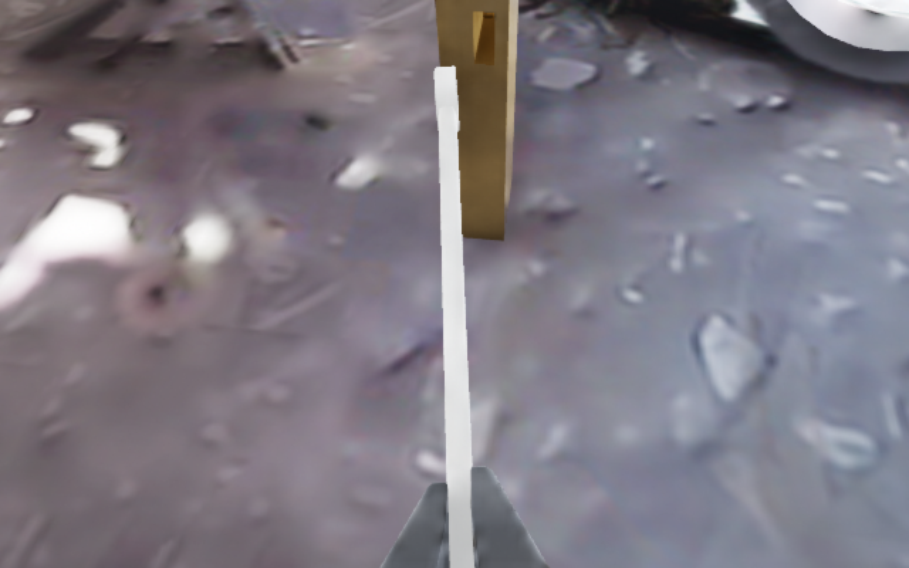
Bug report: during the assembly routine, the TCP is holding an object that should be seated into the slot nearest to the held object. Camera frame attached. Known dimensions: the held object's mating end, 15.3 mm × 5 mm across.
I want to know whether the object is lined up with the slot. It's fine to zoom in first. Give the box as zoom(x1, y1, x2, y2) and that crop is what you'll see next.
zoom(300, 0, 600, 300)
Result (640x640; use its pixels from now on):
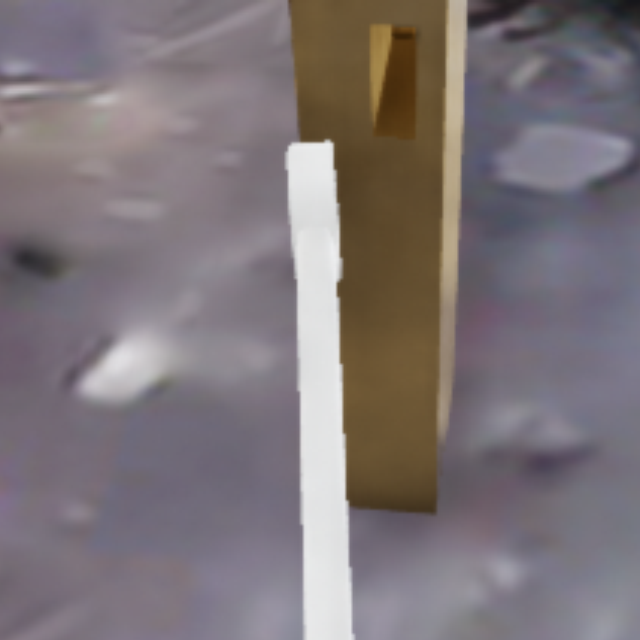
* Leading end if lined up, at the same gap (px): [377, 170]

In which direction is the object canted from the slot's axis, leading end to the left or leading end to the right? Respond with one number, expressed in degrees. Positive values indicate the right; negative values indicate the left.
-10

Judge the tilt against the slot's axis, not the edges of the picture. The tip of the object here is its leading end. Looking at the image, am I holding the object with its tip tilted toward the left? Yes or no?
Yes
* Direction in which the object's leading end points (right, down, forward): [-0.03, -0.83, 0.56]
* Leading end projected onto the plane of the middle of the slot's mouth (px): [332, 83]
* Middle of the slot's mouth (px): [393, 83]

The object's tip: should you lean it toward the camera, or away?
toward
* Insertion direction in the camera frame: [0.14, -0.82, 0.55]

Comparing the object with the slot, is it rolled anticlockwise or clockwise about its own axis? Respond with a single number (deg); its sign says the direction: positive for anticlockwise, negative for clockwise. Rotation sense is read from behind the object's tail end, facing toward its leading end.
1

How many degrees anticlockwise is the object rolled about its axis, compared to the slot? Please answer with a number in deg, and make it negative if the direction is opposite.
1
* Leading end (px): [313, 170]

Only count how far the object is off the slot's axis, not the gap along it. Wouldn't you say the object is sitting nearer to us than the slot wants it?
No
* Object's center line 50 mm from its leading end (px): [324, 503]
